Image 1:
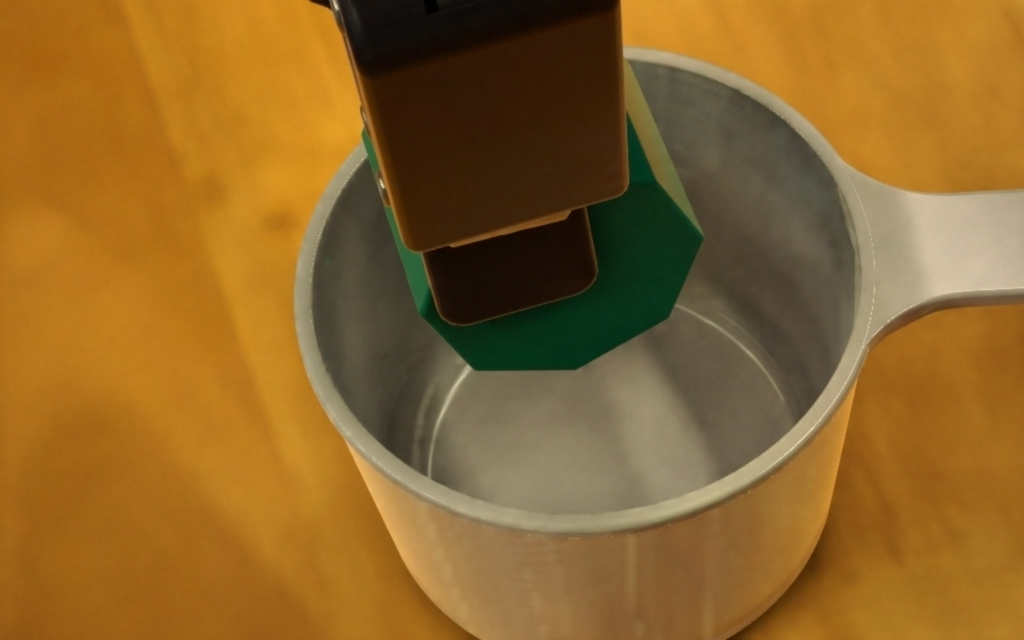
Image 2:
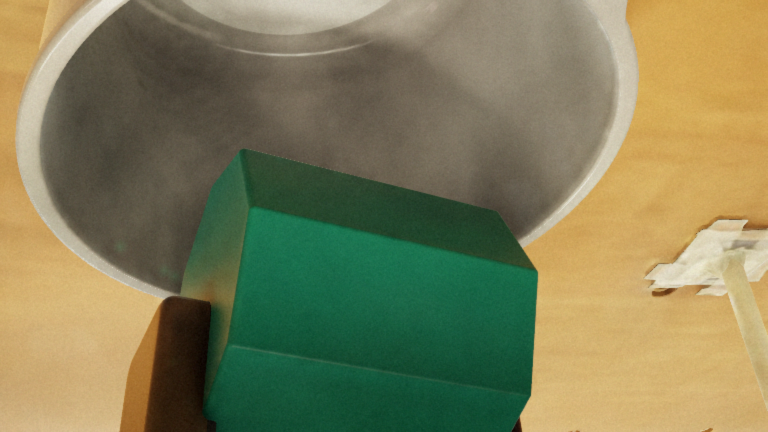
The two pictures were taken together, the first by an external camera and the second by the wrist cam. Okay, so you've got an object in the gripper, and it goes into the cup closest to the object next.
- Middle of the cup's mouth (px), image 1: (584, 272)
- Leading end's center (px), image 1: (586, 254)
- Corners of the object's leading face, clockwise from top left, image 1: (500, 197), (606, 136), (679, 315), (566, 378)
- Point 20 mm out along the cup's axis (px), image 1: (574, 193)
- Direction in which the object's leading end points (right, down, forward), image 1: [0.45, 0.51, 0.73]
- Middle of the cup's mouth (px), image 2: (341, 165)
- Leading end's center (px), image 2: (355, 197)
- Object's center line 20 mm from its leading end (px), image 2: (339, 338)
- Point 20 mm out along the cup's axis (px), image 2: (363, 284)
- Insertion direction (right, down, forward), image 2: [-0.17, -0.81, 0.56]
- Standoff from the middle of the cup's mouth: 6.0 mm
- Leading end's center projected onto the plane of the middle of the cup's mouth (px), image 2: (349, 164)
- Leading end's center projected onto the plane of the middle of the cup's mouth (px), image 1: (589, 276)

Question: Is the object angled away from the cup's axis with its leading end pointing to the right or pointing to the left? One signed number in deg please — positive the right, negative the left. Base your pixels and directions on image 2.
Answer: 16.2

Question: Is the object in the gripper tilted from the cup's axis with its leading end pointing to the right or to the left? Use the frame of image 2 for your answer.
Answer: Right

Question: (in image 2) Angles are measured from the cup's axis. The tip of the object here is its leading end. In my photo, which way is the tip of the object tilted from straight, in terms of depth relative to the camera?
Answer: Toward the camera

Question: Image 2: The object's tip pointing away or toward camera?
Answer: toward

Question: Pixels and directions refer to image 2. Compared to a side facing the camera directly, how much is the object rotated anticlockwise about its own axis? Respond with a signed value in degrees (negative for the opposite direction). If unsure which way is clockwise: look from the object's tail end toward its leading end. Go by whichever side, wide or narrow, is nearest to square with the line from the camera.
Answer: -19.6
